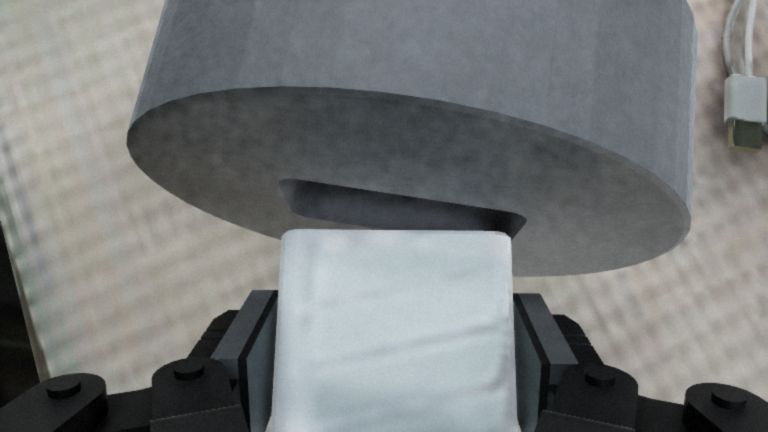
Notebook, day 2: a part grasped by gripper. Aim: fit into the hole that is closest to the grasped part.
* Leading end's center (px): (396, 241)
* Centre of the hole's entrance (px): (400, 215)
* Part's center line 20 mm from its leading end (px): (395, 325)
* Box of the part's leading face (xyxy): [278, 227, 514, 254]
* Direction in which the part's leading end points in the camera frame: [0.02, -0.97, 0.26]
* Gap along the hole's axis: 7 mm
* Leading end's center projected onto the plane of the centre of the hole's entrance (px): (400, 215)
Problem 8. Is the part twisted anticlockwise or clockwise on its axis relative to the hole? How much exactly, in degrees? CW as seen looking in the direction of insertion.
Anticlockwise, 2°
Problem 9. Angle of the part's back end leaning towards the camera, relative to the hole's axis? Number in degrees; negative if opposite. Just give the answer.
-1
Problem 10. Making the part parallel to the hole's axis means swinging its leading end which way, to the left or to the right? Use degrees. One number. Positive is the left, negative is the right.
-8
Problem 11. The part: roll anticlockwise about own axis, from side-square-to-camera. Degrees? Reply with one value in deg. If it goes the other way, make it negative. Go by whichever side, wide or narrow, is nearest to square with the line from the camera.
1
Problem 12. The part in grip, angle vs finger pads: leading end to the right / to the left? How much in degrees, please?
0°
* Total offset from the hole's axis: 0 mm
